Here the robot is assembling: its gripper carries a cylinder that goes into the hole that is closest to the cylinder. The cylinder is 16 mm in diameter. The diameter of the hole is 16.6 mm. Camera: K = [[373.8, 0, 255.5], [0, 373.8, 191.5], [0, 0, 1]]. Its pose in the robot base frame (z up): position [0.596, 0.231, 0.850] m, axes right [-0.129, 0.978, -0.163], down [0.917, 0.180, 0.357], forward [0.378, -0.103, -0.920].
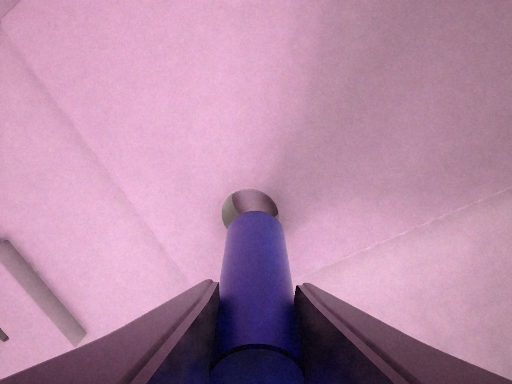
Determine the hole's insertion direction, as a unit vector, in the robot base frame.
[0.00, 0.00, -1.00]
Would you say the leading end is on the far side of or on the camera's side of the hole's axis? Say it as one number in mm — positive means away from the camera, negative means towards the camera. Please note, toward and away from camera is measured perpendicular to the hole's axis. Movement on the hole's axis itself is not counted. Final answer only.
1.3
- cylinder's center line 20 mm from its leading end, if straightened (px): (240, 277)
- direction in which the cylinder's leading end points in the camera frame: [-0.01, -0.36, 0.93]
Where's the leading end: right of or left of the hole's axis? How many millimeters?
3.5 mm right
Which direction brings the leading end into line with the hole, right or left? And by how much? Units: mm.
3.5 mm left
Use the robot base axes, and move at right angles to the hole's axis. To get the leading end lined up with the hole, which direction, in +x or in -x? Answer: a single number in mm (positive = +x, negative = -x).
-2.0
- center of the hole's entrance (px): (249, 216)
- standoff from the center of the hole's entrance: 7.4 mm
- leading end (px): (255, 236)
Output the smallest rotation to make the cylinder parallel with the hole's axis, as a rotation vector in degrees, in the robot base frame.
[10, 1, 0]
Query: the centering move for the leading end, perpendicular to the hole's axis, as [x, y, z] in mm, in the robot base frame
[-2.0, -3.2, 0.0]
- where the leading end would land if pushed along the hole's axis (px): (259, 224)
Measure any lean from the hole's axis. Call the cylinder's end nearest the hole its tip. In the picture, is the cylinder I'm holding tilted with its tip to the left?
Yes
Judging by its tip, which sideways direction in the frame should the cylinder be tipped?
Right
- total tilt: 9.7°
